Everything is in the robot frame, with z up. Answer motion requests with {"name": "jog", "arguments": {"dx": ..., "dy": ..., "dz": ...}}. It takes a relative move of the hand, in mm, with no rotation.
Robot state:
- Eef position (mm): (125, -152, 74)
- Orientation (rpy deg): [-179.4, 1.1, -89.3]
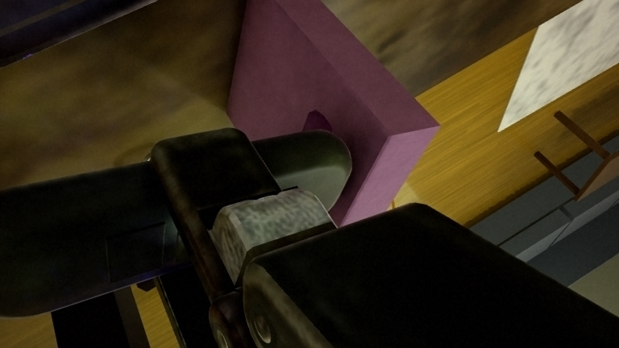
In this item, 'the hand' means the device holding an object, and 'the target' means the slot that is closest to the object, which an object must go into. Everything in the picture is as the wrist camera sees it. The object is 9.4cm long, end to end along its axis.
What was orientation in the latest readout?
[-179.4, 1.1, -89.3]
